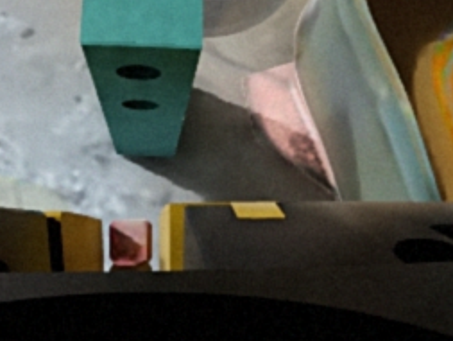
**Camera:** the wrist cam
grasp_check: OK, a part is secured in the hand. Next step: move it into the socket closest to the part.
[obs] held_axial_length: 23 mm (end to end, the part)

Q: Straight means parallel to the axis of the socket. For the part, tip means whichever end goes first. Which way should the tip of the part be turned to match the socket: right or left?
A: Right
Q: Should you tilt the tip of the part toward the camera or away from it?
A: away
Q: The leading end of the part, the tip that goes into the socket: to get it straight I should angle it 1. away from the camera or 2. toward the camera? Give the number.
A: 1
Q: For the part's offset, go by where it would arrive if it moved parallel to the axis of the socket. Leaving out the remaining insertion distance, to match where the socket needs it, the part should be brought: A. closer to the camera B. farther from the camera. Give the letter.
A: A
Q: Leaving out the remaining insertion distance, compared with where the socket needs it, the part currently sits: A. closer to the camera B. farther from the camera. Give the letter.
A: B
